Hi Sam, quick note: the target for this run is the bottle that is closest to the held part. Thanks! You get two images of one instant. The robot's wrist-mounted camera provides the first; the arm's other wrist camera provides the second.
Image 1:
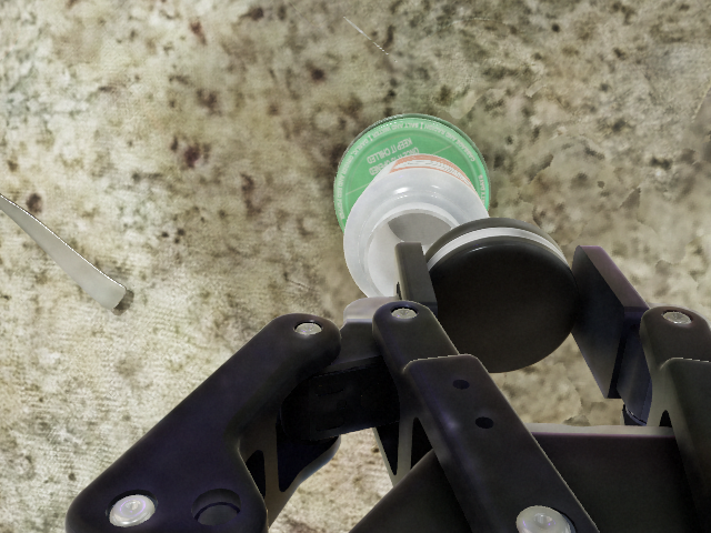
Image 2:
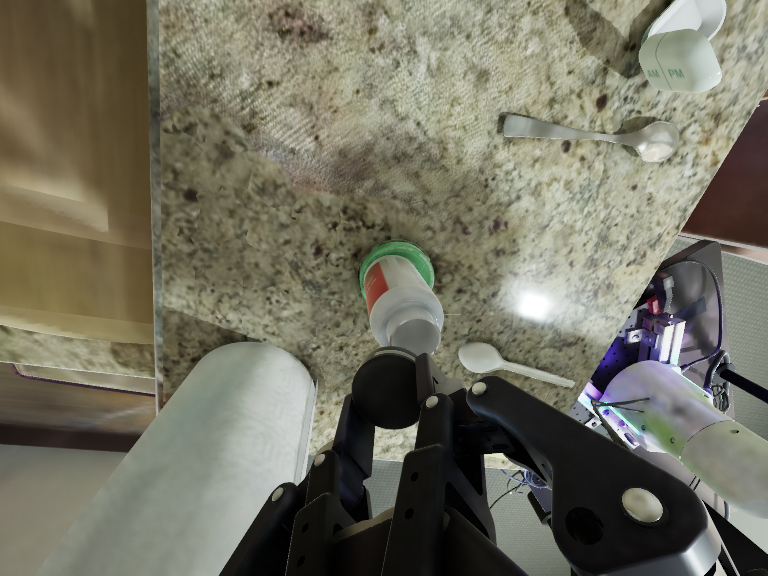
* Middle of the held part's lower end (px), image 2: (393, 380)
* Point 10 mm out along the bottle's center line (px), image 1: (415, 269)
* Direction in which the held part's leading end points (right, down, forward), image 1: [0.03, -0.53, 0.85]
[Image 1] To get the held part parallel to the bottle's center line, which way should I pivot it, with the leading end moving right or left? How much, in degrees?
4° right
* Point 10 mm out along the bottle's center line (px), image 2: (419, 350)
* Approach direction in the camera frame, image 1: [0.11, -0.24, 0.97]
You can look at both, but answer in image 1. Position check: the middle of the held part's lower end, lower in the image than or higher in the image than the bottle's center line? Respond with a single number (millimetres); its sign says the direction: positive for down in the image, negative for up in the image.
0.6
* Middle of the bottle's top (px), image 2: (415, 340)
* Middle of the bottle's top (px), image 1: (416, 261)
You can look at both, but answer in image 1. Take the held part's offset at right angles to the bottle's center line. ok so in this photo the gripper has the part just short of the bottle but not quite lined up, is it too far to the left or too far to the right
too far to the right
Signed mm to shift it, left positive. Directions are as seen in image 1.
19.9 mm
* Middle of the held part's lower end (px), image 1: (490, 283)
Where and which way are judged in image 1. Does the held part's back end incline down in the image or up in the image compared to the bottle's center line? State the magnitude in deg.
18° down
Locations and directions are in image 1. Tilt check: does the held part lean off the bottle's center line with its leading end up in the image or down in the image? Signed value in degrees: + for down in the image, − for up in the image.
-18
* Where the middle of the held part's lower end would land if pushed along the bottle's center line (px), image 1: (483, 264)
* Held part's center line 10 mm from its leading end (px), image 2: (391, 390)
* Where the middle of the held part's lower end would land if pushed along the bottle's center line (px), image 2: (387, 357)
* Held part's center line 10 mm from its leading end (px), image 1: (495, 304)
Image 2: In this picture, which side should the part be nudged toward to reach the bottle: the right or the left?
It should be nudged toward the right.
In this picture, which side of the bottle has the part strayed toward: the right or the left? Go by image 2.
It has strayed toward the left.
